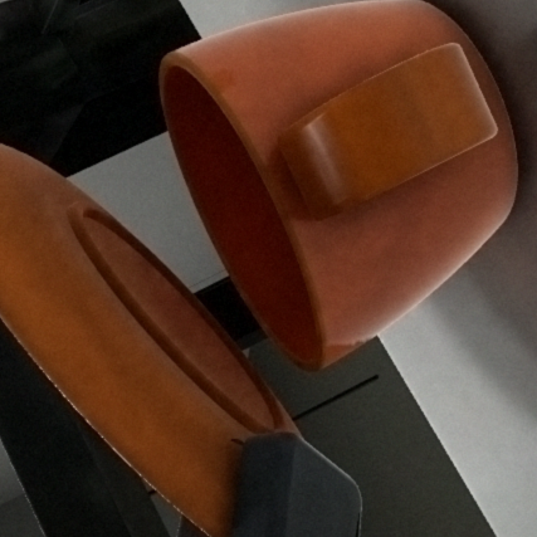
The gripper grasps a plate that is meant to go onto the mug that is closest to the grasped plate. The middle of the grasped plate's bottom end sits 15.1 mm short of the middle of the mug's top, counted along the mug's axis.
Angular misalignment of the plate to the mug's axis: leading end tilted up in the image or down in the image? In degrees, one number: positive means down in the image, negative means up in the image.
-16

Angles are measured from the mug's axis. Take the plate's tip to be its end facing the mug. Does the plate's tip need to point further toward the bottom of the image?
Yes

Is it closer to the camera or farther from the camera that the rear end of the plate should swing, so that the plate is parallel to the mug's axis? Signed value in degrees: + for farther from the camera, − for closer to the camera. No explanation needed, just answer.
-15

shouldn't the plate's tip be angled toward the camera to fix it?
no

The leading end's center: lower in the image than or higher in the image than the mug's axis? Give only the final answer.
lower

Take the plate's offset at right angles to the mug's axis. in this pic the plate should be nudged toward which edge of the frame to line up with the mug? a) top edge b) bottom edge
a

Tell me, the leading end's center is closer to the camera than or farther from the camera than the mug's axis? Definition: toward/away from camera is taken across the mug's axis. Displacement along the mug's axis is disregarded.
closer

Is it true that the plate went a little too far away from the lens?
No

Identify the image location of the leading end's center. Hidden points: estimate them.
(186, 316)

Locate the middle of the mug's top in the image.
(235, 220)

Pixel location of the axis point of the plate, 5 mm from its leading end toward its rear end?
(164, 336)

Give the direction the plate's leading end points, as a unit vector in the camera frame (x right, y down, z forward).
[0.73, -0.65, -0.21]

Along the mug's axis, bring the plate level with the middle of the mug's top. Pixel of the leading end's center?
(266, 276)
